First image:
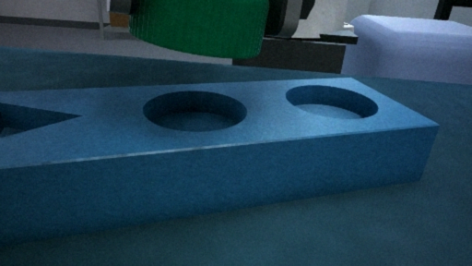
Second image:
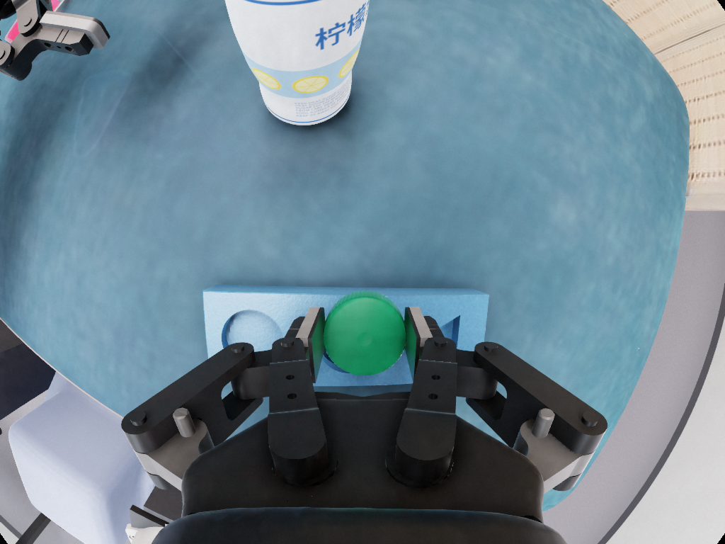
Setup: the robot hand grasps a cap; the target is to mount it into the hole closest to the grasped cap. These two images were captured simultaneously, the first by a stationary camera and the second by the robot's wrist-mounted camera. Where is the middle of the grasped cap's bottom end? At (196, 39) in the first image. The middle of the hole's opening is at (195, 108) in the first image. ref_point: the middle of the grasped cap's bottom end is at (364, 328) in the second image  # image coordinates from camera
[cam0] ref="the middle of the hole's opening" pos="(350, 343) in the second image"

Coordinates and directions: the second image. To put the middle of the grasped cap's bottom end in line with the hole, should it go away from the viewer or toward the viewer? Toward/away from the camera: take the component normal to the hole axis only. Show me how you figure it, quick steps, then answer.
The second image: leading end at (364, 328), hole at (350, 343)
The first image: leading end at (196, 39), hole at (195, 108)
Let g be the gap along the axis, d the offset away from the second image's camera, and s the offset to the right in the second image
s ≈ 10.7 mm
In the second image it looks -5.7 mm out along the axis: 0.34 g + 0.94 d - 0.07 s = -5.7
In the first image it looks 22.1 mm out along the axis: 0.92 g + 0.33 d - 0.2 s = 22.1
Solving: g = 32.4 mm, d = -17.0 mm
Answer: Away

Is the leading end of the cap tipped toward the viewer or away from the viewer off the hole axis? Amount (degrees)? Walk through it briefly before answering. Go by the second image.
Leading end at (364, 328)
10 mm back along its center line: (364, 334)
If it were straight, that would be at (367, 334)
The difference has a component of 0.9 px toward the viewer
At about 1.87 px/mm, that's 0.9 / 1.87 = 0.5 mm
Its rear end leans asin(0.5 / 10) = 3° that way, so its leading end points away from the viewer
Answer: Away, 3°

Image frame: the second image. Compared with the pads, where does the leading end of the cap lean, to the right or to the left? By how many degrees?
0°

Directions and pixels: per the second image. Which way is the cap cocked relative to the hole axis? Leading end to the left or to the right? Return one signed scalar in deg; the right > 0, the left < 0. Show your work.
Leading end at (364, 328)
10 mm back along its center line: (364, 334)
If it were straight, that would be at (367, 334)
The difference has a component of 2.4 px to the left
At about 1.98 px/mm, that's 2.4 / 1.98 = 1.2 mm
Its rear end leans asin(1.2 / 10) = 7° that way, so its leading end points to the right
Answer: 7

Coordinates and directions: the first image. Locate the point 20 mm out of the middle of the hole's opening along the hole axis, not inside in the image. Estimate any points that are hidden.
(196, 61)

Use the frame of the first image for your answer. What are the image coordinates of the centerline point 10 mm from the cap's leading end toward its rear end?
(200, 7)

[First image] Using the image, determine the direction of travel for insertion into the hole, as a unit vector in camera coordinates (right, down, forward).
[-0.06, 0.89, 0.45]

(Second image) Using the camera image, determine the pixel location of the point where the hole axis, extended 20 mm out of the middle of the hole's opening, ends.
(353, 354)

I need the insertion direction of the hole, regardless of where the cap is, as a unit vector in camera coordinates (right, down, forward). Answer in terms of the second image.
[-0.12, -0.10, 0.99]

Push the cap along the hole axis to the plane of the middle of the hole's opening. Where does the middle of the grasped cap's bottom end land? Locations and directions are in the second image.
(358, 314)

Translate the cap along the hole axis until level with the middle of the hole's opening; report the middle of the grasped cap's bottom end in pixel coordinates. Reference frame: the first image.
(194, 130)
